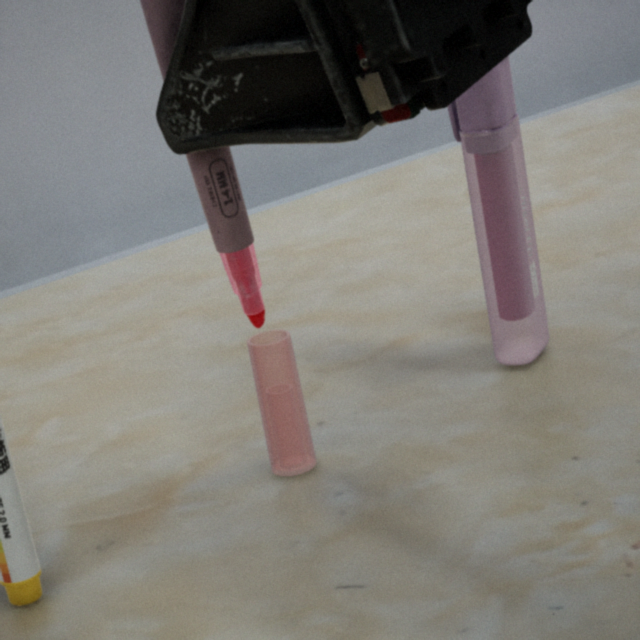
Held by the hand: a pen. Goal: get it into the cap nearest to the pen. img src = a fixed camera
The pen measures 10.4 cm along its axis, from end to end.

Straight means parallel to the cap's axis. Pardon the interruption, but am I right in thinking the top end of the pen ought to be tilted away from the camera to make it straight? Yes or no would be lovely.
Yes

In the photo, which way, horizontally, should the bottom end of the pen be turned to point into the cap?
Left

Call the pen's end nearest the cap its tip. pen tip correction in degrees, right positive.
-4

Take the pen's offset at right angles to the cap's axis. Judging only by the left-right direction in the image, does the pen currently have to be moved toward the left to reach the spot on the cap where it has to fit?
No
